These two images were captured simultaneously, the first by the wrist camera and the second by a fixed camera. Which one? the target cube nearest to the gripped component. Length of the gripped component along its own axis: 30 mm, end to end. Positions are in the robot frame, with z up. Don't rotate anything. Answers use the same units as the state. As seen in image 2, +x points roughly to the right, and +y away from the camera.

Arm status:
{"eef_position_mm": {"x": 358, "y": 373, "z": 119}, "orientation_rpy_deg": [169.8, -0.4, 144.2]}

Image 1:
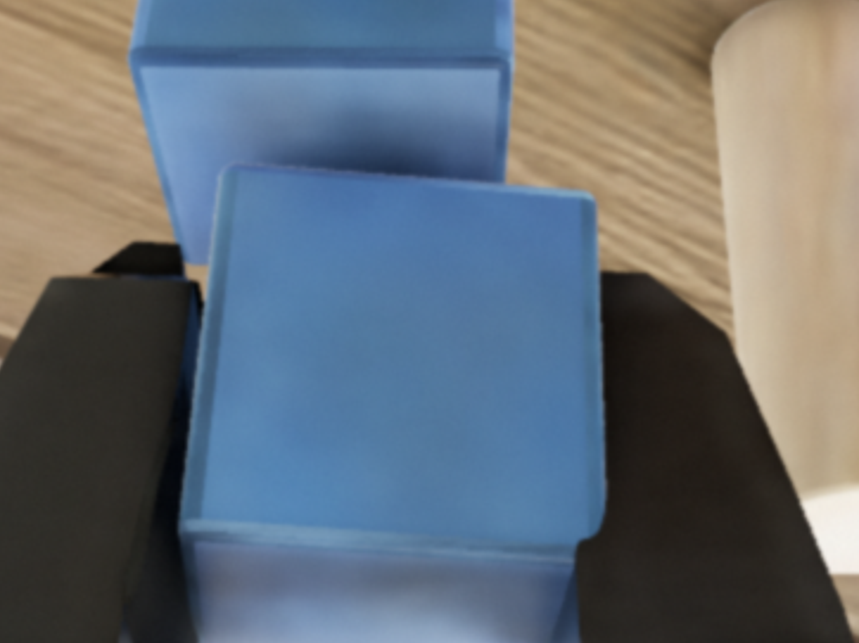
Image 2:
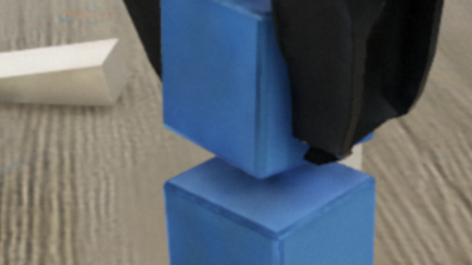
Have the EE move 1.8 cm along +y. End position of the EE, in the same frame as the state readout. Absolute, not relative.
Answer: {"x": 358, "y": 391, "z": 119}

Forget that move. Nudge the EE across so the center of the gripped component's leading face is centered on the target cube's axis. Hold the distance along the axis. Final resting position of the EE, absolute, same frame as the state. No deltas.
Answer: {"x": 359, "y": 365, "z": 119}
